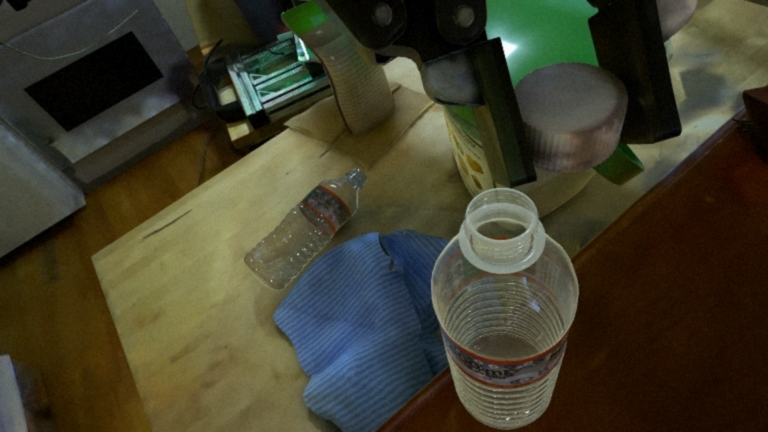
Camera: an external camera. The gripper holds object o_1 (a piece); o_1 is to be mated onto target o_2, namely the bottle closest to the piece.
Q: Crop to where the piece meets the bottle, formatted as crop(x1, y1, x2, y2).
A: crop(390, 80, 650, 340)
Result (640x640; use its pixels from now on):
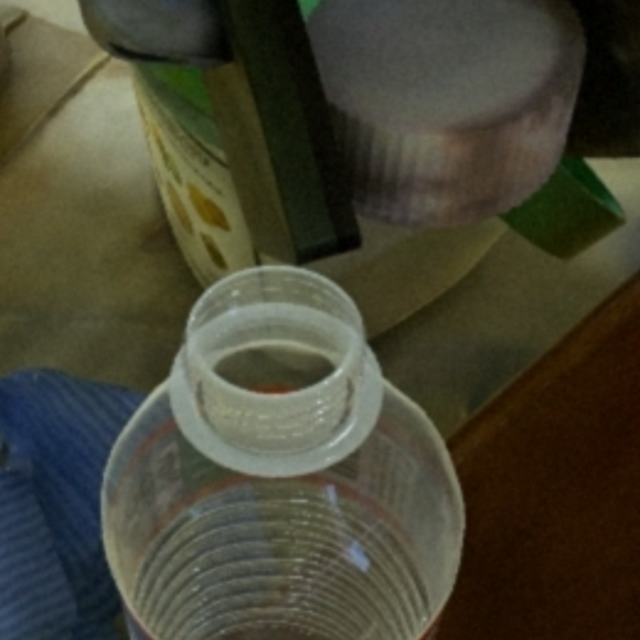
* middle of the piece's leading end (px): (423, 134)
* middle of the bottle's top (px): (273, 330)
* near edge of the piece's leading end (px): (421, 232)
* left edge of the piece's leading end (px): (291, 133)
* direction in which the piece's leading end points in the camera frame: [0.21, 0.57, 0.79]
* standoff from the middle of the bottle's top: 34.0 mm
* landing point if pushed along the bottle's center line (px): (399, 306)
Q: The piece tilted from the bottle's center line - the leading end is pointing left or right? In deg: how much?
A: 0°
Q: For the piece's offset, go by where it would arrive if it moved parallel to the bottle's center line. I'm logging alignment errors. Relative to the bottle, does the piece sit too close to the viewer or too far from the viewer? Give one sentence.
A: It sits too far from the viewer.
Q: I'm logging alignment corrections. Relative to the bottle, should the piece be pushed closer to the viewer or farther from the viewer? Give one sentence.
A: It should be pushed closer to the viewer.
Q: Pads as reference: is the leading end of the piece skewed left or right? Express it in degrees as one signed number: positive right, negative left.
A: -1
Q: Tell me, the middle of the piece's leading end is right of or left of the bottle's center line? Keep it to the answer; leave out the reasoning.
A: right
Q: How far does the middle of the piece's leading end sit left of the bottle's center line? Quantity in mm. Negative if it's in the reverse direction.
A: -17.1
